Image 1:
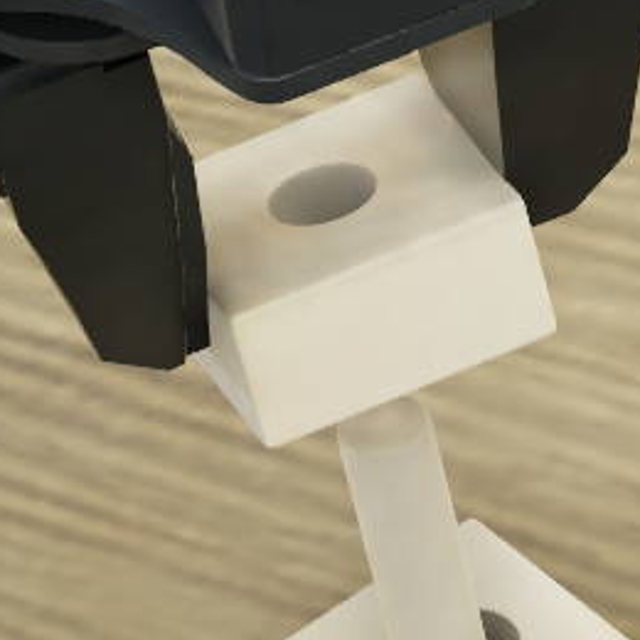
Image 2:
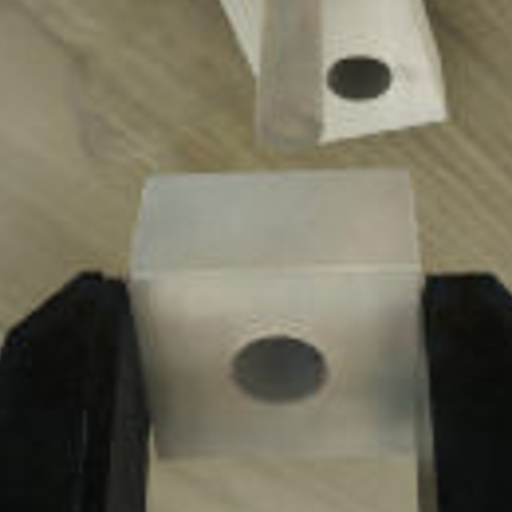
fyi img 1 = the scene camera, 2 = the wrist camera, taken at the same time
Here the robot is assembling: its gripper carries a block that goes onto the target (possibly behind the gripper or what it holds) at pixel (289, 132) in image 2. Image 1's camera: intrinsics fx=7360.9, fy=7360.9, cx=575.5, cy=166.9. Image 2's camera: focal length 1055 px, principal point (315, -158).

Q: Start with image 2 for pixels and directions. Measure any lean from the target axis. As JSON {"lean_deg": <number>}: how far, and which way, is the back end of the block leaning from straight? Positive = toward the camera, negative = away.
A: {"lean_deg": 11}
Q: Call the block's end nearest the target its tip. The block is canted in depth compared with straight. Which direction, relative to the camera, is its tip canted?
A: Away from the camera
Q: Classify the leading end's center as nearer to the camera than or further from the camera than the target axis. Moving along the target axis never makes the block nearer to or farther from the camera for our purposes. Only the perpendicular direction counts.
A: Further
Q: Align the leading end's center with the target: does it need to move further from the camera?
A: No
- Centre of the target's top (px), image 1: (381, 422)
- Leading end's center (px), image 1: (361, 326)
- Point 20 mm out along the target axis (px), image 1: (342, 270)
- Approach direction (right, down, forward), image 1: [0.17, 0.74, 0.66]
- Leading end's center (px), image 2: (283, 262)
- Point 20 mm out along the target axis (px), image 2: (284, 272)
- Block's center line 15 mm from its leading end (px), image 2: (280, 371)
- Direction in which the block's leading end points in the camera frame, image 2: [-0.01, -0.42, 0.91]
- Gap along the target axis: 16.2 mm
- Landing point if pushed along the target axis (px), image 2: (286, 151)
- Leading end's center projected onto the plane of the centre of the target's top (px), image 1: (392, 449)
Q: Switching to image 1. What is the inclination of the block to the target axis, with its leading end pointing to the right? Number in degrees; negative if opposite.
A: 1
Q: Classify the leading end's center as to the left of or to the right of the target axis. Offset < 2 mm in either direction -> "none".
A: none
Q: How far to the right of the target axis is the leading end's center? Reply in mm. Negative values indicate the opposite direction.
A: 0.4
